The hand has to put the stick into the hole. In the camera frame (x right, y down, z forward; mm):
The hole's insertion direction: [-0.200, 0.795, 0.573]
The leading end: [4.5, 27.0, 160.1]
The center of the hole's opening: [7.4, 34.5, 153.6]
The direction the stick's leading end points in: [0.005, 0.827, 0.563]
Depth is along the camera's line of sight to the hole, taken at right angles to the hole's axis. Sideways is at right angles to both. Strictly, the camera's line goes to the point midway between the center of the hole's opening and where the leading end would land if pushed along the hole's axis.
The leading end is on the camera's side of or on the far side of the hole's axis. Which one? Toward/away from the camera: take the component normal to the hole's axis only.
Far side

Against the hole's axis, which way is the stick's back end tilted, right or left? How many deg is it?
Left, 12 deg

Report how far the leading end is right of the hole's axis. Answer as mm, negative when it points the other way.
-6
